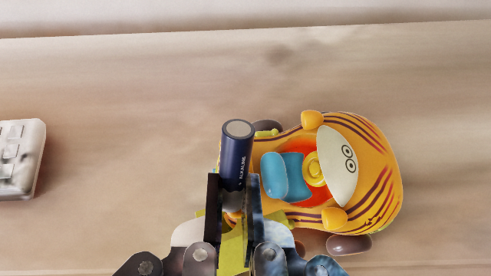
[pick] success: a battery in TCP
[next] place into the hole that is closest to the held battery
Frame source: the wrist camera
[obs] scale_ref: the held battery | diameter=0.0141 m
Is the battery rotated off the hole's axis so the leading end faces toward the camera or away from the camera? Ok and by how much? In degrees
8 deg away
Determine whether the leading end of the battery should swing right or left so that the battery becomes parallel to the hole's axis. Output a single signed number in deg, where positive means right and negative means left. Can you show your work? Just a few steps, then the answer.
Leading end at [229, 203]
50 mm back along its center line: [238, 129]
If it were straight, that would be at [202, 128]
The difference has a component of 32.6 px right
At about 2.38 px/mm, that's 32.6 / 2.38 = 13.7 mm
Its back end leans asin(13.7 / 50) = 16° that way, so its leading end points left
So: 16
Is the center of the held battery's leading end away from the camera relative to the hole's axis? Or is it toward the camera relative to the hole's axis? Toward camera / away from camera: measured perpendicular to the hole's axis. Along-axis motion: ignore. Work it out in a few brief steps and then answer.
Leading end at [229, 203], hole at [224, 222]
Gap along the axis ≈ 23.6 mm
Pushed straight in, it lands at [239, 229]
Its miss has a component of 12.9 px toward the camera
Scale that way ≈ 1.41 px/mm
Offset = 12.9 / 1.41 = 9.1 mm
So: Toward
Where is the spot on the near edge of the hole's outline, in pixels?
[227, 232]
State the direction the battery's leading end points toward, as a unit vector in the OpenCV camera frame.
[-0.11, 0.75, 0.65]
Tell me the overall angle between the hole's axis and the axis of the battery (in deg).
18
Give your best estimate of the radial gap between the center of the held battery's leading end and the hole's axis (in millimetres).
11.2
